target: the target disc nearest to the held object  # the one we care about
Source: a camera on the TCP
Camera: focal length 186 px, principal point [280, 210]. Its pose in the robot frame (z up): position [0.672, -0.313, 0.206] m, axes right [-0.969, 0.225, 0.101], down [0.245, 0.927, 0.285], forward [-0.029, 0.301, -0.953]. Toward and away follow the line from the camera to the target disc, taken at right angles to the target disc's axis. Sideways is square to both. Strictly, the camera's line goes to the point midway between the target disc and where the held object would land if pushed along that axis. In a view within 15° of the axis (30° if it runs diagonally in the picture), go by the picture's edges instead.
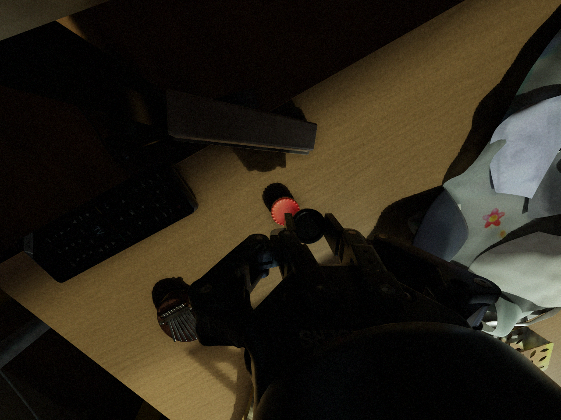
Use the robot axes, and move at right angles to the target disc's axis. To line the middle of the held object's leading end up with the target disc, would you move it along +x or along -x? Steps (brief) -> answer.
Move right ≈ -12.5 mm, along [-0.97, -0.26, 0.00]
Move to the far side ≈ -9.4 mm, along [-0.26, 0.97, 0.00]
x: -12.5 × -0.97 + -9.4 × -0.26 = 14.6 mm
Answer: +x
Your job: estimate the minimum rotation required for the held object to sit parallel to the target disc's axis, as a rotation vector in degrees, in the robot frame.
[-13, 0, 0]
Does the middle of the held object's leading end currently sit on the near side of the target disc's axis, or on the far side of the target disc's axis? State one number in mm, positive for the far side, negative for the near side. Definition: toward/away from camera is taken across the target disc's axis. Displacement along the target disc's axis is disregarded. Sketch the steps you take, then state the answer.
Leading end at [307, 225], target disc at [285, 212]
Gap along the axis ≈ 34.2 mm
Pushed straight on, it lands at [299, 214]
Its miss has a component of 8.0 px to the far side
Scale that way ≈ 0.86 px/mm
Offset = 8.0 / 0.86 = 9.3 mm
Answer: 9.3
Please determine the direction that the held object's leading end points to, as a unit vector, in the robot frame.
[0.00, 0.23, -0.97]
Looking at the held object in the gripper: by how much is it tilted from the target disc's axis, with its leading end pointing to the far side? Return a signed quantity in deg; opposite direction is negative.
13
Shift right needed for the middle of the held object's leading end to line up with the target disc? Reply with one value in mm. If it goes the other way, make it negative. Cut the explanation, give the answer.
-12.5
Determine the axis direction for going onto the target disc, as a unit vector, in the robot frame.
[0.00, 0.00, -1.00]
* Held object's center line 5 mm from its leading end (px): [308, 226]
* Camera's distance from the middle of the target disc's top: 20.3 cm
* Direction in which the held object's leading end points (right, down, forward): [-0.04, -0.06, 1.00]
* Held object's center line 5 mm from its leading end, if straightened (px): [308, 227]
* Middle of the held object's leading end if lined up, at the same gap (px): [290, 223]
